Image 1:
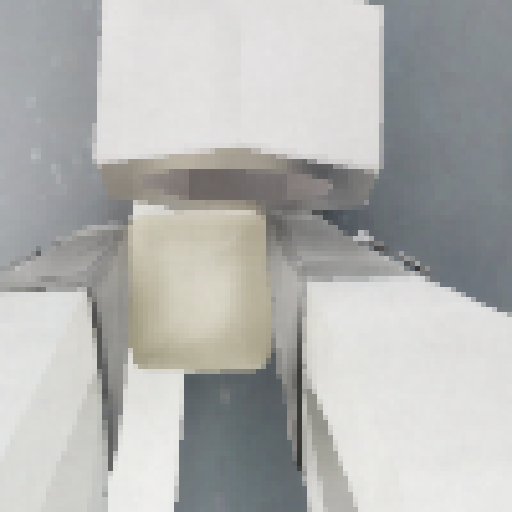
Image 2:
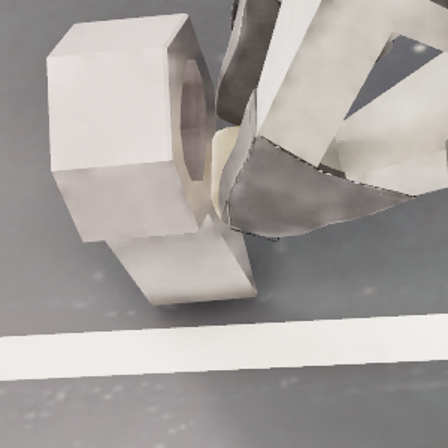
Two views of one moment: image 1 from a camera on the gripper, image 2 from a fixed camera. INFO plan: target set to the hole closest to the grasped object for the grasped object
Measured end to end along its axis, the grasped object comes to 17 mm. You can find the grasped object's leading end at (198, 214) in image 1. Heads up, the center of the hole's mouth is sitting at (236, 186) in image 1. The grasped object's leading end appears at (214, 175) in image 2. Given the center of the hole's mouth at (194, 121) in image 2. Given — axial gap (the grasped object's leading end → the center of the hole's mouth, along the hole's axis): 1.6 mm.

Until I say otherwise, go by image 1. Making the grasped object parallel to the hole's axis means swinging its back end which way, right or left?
Left
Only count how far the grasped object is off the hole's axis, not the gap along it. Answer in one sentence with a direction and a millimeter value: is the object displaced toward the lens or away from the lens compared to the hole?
It is displaced 7.9 mm away from the lens.
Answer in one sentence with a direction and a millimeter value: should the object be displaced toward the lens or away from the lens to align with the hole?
It should be displaced 7.9 mm toward the lens.
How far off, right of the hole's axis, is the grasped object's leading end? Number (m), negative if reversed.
-0.0041
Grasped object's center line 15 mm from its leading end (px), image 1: (201, 349)
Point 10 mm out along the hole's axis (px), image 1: (233, 279)
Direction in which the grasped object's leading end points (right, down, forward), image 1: [-0.03, -0.97, 0.25]
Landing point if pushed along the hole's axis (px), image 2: (204, 176)
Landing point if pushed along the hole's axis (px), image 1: (198, 200)
